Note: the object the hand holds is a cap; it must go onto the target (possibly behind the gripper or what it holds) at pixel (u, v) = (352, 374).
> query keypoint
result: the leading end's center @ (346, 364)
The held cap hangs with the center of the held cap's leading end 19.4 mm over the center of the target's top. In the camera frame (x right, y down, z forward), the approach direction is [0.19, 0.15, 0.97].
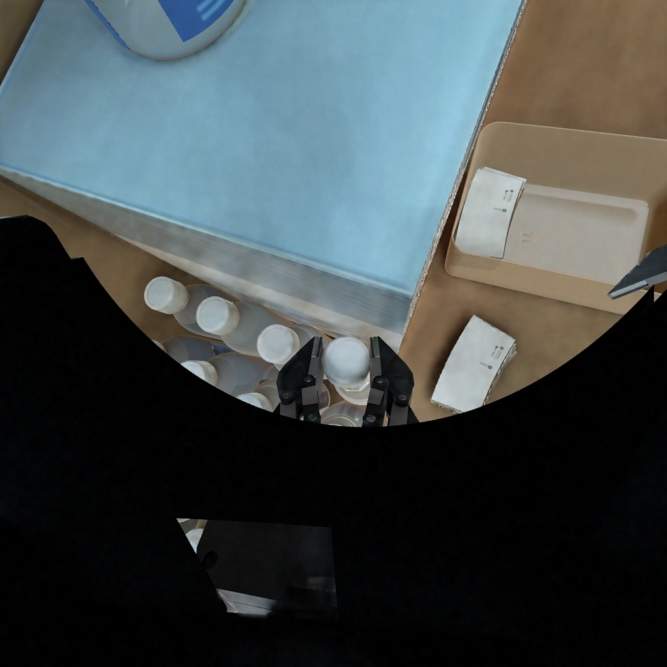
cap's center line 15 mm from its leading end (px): (345, 359)
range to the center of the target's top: 21.9 cm
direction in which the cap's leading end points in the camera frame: [0.07, 0.31, 0.95]
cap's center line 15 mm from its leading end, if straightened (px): (342, 363)
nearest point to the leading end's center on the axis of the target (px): (349, 373)
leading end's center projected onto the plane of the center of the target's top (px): (350, 366)
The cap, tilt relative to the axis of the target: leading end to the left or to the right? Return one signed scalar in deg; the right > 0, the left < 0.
-7
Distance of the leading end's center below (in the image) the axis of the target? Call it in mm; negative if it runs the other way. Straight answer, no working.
-6.1
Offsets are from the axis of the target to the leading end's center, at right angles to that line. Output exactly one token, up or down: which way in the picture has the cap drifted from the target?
up
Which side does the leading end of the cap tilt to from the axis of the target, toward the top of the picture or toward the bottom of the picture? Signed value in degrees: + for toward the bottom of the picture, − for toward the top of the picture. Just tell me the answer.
9
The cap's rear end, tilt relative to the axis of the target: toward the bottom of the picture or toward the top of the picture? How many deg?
up, 9°
